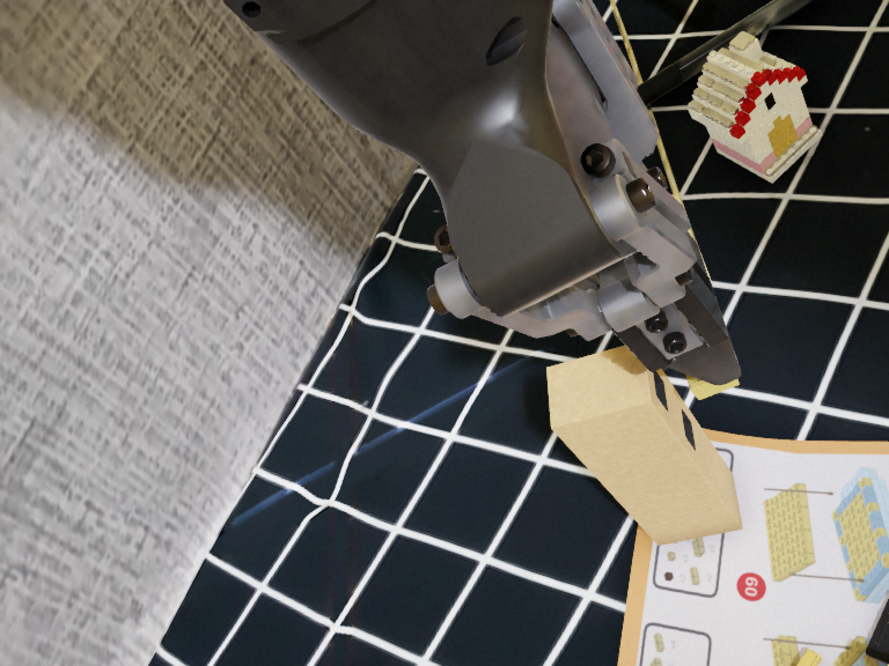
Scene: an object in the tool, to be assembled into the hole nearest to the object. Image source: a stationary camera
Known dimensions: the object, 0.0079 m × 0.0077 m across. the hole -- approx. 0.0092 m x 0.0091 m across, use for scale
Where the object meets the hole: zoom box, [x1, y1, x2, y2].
[620, 320, 740, 440]
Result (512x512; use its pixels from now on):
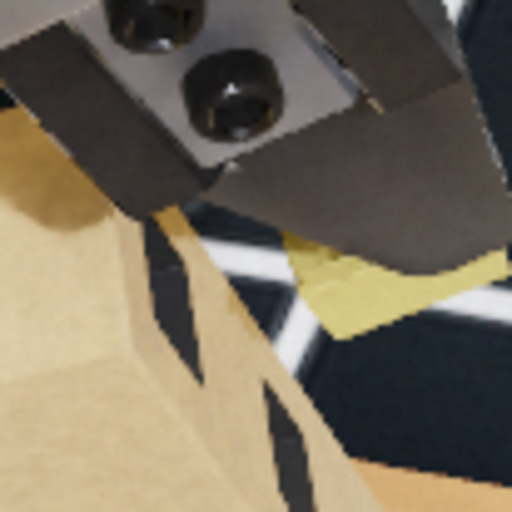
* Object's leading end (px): [300, 264]
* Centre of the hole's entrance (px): [170, 292]
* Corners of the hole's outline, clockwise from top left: [138, 198], [184, 265], [202, 385], [155, 319]
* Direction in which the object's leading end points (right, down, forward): [-0.83, 0.39, 0.40]
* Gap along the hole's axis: 8.5 mm
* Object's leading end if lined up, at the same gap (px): [300, 258]
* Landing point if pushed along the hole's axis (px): [171, 298]

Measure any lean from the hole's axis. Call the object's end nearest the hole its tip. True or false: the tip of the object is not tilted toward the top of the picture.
True

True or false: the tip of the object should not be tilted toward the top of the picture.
False

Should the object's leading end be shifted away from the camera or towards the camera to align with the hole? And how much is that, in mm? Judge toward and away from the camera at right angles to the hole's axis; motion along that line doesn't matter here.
0.4 mm away
